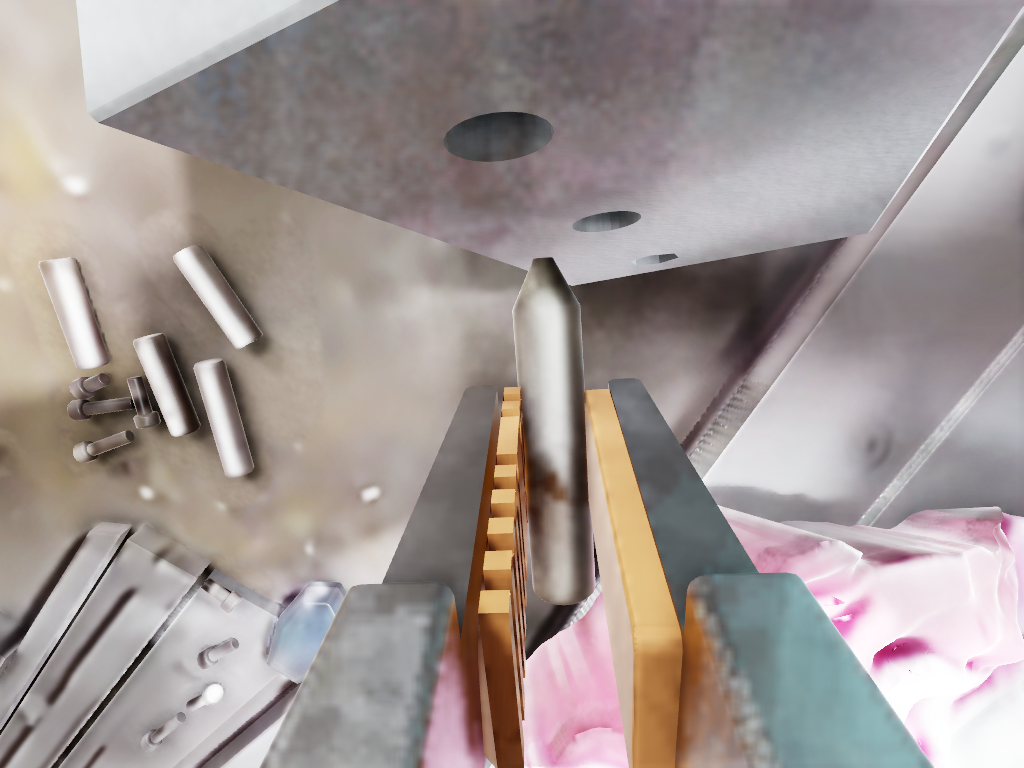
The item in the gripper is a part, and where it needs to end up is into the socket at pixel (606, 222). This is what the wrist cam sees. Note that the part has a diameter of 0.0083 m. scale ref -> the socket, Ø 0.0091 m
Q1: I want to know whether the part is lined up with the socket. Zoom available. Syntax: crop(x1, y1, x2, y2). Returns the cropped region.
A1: crop(290, 120, 710, 540)
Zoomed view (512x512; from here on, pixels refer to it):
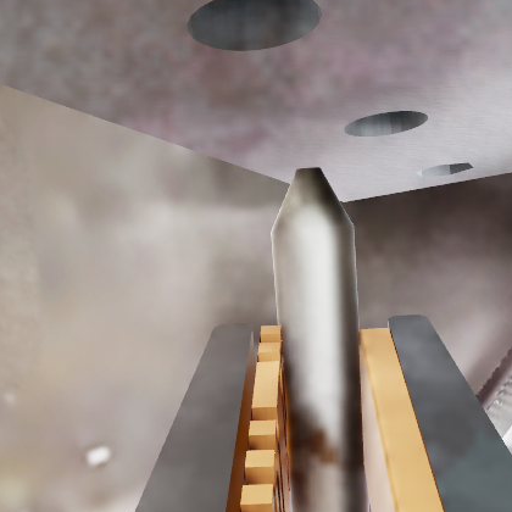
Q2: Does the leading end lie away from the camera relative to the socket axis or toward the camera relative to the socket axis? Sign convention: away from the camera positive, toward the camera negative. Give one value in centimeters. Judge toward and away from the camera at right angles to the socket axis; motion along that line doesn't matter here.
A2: -0.77
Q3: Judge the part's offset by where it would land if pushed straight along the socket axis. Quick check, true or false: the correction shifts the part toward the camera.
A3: False
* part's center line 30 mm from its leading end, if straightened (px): (338, 467)
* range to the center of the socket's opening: 7.9 cm
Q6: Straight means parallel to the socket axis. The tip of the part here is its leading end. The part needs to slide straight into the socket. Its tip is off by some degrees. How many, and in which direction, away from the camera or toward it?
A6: 9.1 degrees, toward the camera.
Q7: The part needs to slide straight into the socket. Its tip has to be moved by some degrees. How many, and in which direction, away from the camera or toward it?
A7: 9.1 degrees, away from the camera.
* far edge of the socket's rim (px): (384, 135)
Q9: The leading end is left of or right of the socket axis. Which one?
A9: left
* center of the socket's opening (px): (385, 124)
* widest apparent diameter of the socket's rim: 86 px
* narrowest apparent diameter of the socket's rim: 22 px
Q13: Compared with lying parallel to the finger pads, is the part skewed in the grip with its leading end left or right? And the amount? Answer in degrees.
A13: left, 0.9 degrees
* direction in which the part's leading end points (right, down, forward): [-0.07, -0.98, -0.16]
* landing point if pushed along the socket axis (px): (302, 115)
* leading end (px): (308, 168)
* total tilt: 9.5 degrees
